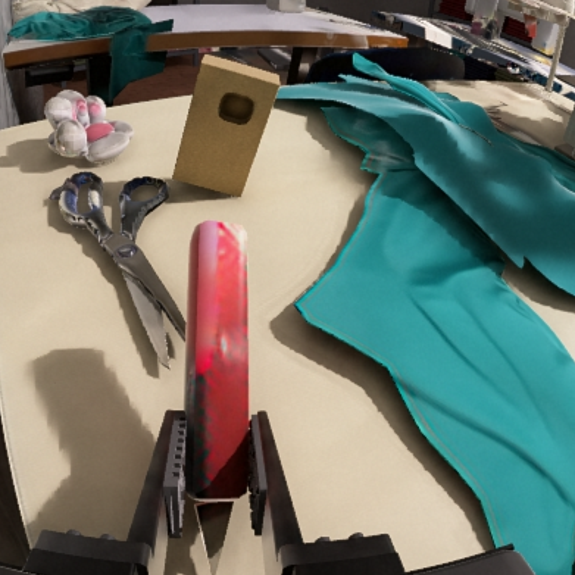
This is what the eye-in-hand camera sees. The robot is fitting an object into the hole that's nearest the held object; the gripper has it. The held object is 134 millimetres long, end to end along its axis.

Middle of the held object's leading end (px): [218, 227]
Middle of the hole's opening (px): [235, 108]
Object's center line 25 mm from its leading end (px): [217, 286]
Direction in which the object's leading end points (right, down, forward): [0.01, -0.90, 0.43]

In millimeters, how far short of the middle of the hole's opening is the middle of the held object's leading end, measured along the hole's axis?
Hard to tell from this far: probably 121 to 151 mm. A closer look would help.
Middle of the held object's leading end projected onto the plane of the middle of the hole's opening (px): [235, 113]

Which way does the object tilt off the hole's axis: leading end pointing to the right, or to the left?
Left

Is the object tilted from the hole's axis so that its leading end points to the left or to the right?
Left

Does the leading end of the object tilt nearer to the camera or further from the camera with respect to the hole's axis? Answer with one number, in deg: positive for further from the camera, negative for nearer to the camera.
-27

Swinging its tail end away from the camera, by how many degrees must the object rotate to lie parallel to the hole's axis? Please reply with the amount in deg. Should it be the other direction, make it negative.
-27

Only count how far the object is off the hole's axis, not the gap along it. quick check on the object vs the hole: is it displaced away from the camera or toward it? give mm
away from the camera, 3.3 mm

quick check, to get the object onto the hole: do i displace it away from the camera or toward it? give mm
toward the camera, 3.3 mm
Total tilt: 28°
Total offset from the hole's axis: 3.3 mm
